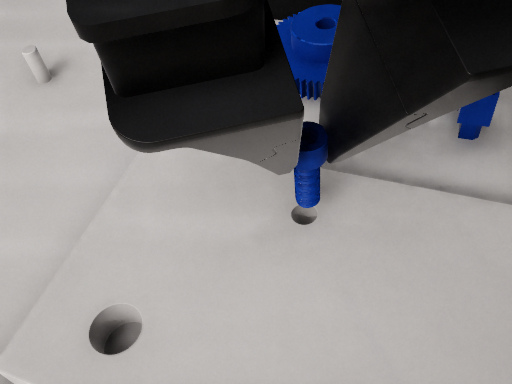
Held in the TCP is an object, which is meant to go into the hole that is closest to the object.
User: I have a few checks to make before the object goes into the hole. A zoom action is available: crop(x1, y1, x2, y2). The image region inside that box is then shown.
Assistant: crop(230, 120, 400, 290)
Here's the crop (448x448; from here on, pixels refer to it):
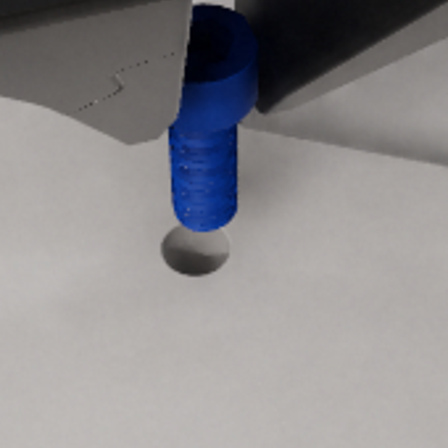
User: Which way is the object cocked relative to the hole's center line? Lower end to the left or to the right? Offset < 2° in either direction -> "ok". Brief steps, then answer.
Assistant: Lower end at [204, 206]
20 mm back along its center line: [201, 94]
If it were straight, that would be at [198, 95]
The difference has a component of 3.4 px to the right
At about 8.96 px/mm, that's 3.4 / 8.96 = 0.4 mm
Its tail end leans asin(0.4 / 20) = 1° that way, so its lower end points to the left
Answer: ok
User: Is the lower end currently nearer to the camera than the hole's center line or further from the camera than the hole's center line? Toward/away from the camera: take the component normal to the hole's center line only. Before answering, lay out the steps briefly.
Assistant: Lower end at [204, 206], hole at [195, 247]
Gap along the axis ≈ 13.9 mm
Pushed straight in, it lands at [208, 272]
Its miss has a component of 25.4 px nearer to the camera
Scale that way ≈ 6.09 px/mm
Offset = 25.4 / 6.09 = 4.2 mm
Answer: Nearer
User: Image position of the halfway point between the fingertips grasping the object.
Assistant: [188, 101]
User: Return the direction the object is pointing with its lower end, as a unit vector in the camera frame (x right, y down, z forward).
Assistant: [0.09, 0.64, 0.77]
